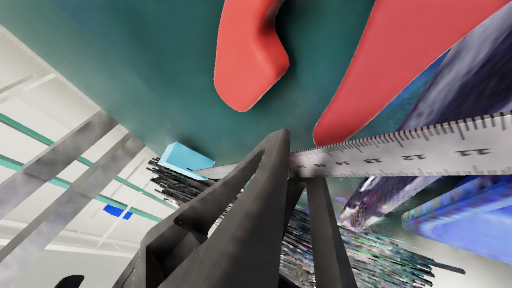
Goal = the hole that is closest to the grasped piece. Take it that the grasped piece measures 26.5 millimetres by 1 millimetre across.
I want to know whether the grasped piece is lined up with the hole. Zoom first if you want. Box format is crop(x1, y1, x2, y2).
crop(140, 110, 260, 230)
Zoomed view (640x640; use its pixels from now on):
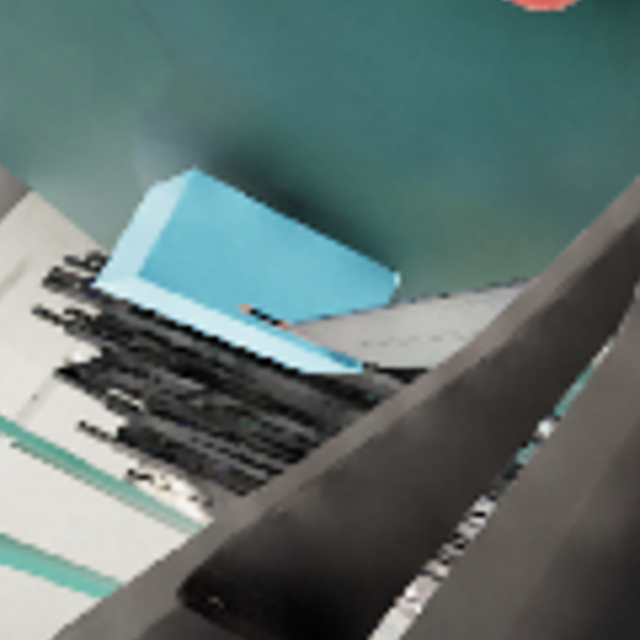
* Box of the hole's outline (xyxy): [247, 307, 330, 347]
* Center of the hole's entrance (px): (290, 328)
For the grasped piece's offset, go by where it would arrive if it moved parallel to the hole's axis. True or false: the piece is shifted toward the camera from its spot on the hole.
True
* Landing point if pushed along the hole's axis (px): (263, 347)
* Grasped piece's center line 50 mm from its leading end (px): (396, 340)
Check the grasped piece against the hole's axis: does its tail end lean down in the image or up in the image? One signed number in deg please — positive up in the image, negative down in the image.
1
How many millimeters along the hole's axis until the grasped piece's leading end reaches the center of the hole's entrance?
Unclear at this size: probably 24 to 52 mm. A closer look would help.
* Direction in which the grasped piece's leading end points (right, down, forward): [-0.57, 0.18, 0.80]
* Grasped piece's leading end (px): (327, 346)
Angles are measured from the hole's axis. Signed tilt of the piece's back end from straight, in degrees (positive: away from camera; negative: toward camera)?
-10°
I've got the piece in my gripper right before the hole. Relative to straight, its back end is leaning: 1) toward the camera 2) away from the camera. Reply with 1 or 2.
1
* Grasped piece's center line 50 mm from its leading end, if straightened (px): (435, 344)
